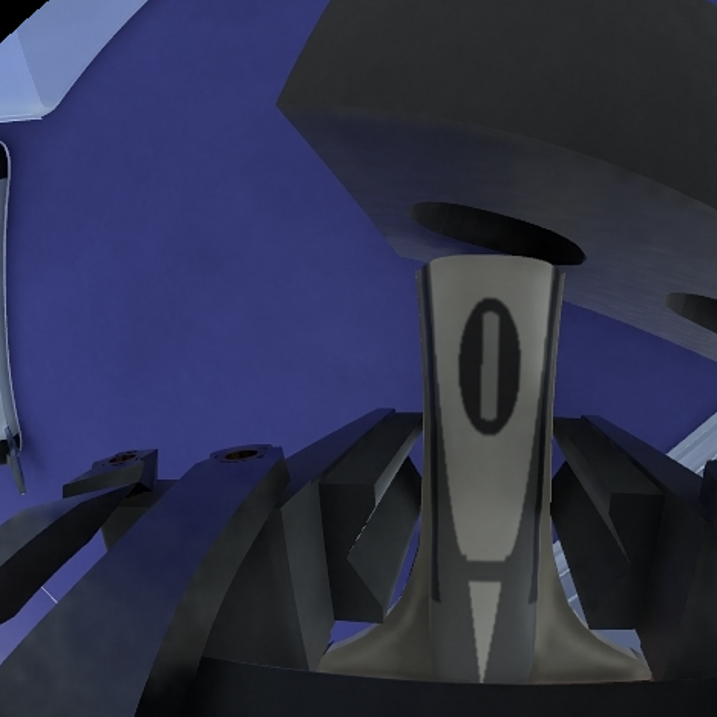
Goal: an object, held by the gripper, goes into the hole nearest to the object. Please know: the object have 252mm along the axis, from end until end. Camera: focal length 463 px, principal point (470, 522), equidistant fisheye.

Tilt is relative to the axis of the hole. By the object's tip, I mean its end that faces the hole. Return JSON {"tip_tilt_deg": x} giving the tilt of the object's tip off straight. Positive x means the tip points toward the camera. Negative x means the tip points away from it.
{"tip_tilt_deg": -11}
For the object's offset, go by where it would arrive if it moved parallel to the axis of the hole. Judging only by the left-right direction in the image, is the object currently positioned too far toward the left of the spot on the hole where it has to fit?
No
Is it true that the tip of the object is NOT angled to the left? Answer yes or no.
no
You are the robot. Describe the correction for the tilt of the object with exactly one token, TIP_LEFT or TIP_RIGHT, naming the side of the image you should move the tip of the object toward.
TIP_RIGHT
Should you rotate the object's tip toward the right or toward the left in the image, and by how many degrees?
Toward the right, 14°
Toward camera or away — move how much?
13.2 mm toward the camera.
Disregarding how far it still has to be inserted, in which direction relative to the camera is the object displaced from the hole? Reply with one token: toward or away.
away
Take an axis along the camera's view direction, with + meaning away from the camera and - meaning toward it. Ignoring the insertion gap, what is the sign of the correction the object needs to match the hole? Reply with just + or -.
-
